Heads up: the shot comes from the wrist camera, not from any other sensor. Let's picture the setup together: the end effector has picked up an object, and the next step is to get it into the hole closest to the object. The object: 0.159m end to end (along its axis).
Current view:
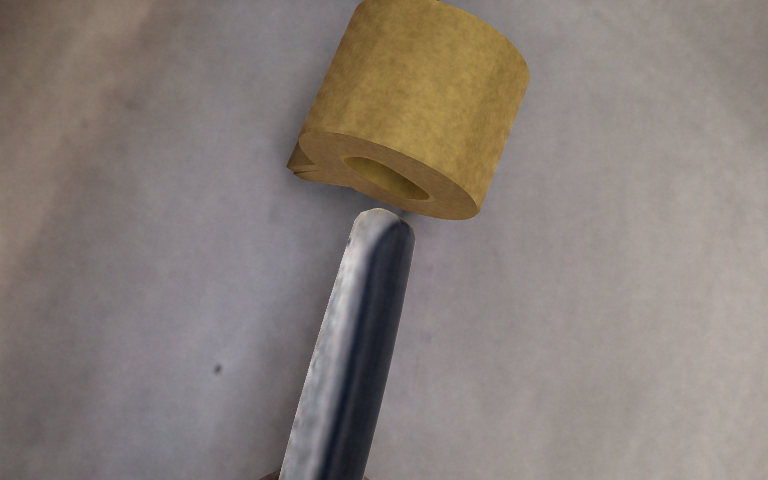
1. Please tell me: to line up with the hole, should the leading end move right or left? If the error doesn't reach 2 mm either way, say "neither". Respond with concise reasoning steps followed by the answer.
Leading end at x=389, y=214, hole at x=387, y=179
Gap along the axis ≈ 6.3 mm
Pushed straight in, it lands at x=402, y=185
Its miss has a component of 16.1 px right
Scale that way ≈ 5.24 px/mm
Offset = 16.1 / 5.24 = 3.1 mm
Final answer: left

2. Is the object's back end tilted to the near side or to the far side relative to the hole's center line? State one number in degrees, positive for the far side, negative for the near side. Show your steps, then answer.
If it were straight, the object would be seen about 77° from end-on
It's seen about 68° from end-on
Its back end leans 77 - 68 = 9° to the near side, so its leading end points to the far side
Final answer: -9

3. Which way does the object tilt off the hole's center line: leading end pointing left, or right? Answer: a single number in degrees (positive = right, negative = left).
-7
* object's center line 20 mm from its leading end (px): x=363, y=315
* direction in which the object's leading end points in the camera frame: [0.24, -0.91, 0.33]
